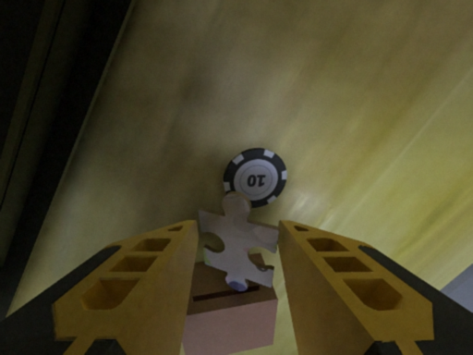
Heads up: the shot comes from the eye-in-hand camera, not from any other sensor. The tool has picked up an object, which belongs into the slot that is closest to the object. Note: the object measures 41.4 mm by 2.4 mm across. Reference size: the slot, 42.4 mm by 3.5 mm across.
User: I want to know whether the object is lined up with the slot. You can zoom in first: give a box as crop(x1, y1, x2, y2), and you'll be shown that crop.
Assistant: crop(150, 140, 330, 320)
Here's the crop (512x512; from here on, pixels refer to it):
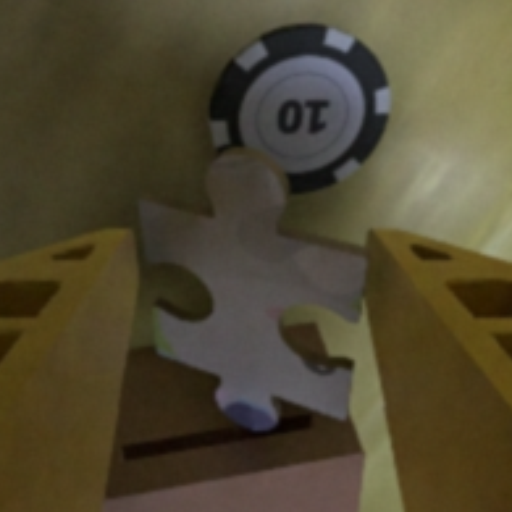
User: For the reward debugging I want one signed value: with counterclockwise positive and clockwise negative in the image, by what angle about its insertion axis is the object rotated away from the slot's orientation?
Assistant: -31°
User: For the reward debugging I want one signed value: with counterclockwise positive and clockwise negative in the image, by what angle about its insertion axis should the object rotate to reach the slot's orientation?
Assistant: 31°
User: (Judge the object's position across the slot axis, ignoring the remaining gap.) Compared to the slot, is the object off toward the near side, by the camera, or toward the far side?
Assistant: Toward the far side, 1 mm.
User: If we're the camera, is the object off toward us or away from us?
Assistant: away from us
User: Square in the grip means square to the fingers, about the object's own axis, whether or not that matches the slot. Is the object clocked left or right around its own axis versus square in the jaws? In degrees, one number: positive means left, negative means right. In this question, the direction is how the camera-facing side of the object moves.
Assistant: 22
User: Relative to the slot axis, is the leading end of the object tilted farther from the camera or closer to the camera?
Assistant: farther
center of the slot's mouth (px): (219, 436)
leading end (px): (248, 422)
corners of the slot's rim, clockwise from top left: (121, 445), (311, 413), (315, 427), (120, 461)
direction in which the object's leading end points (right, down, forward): [0.00, 0.88, 0.47]
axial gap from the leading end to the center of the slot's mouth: 0.2 cm
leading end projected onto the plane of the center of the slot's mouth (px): (248, 429)
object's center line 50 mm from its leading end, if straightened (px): (243, 238)
